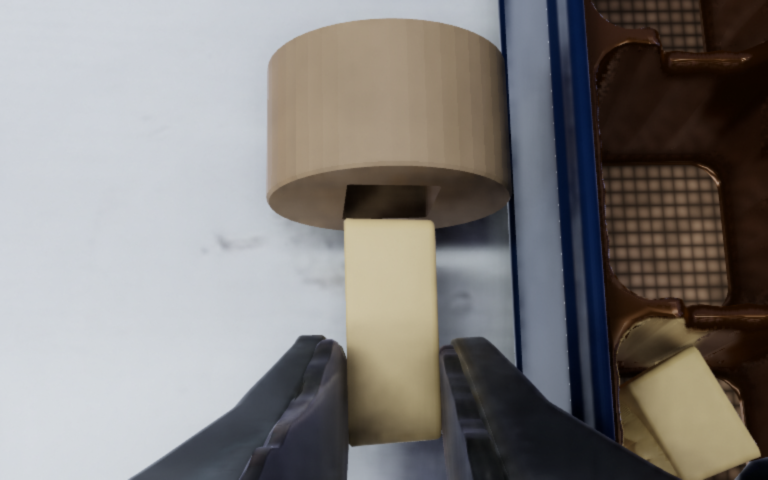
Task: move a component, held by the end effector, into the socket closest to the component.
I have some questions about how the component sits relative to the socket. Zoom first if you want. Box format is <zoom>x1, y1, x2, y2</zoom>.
<zoom>240, 120, 600, 480</zoom>
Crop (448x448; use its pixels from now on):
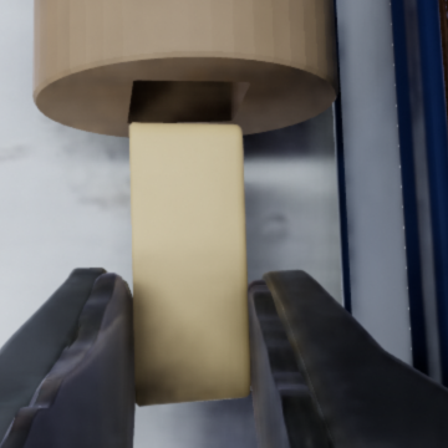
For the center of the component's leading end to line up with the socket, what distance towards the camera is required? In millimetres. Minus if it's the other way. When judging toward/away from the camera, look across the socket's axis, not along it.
-2.1
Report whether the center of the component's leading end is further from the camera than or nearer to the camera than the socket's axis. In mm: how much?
2.1 mm nearer
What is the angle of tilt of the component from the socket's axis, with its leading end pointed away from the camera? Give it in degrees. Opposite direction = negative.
-7
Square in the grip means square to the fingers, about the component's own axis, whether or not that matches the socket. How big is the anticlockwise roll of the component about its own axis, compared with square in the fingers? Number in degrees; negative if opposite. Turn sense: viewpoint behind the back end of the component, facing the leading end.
-2
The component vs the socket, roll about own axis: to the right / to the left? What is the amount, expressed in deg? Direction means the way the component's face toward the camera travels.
4° left
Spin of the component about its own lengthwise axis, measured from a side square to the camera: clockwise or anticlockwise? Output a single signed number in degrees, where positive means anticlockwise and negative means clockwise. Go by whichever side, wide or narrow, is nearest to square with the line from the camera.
-1
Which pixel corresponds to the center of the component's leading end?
(184, 129)
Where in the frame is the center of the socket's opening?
(185, 103)
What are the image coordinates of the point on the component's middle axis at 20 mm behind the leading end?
(189, 277)
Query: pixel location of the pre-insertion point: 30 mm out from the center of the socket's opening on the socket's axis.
(190, 322)
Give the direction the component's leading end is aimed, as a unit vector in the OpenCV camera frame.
[-0.03, -0.99, 0.11]
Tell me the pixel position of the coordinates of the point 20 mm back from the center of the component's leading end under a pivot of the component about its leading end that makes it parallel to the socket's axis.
(188, 276)
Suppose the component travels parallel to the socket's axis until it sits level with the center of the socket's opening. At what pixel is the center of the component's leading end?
(184, 99)
